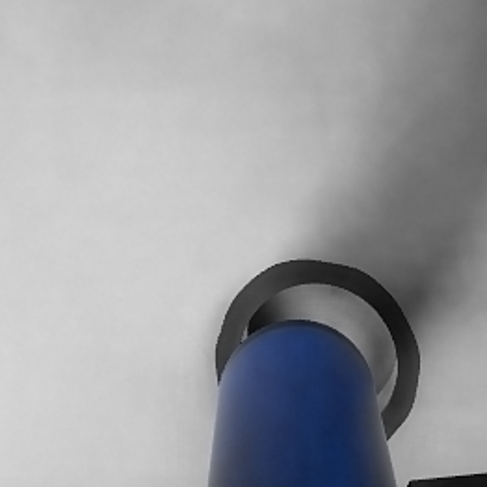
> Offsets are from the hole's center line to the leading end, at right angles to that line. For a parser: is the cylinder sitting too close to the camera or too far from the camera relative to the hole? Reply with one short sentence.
It is too far from the camera.
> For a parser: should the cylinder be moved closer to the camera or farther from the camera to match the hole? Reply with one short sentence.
It should be moved closer to the camera.
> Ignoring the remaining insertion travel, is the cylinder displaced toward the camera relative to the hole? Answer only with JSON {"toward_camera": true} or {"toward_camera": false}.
{"toward_camera": false}
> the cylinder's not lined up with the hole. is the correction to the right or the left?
to the right
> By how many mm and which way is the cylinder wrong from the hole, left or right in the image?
1.3 mm left
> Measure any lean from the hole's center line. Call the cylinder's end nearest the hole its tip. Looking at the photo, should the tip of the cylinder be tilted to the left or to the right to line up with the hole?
To the right.
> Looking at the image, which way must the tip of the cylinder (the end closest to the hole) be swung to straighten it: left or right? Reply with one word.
right
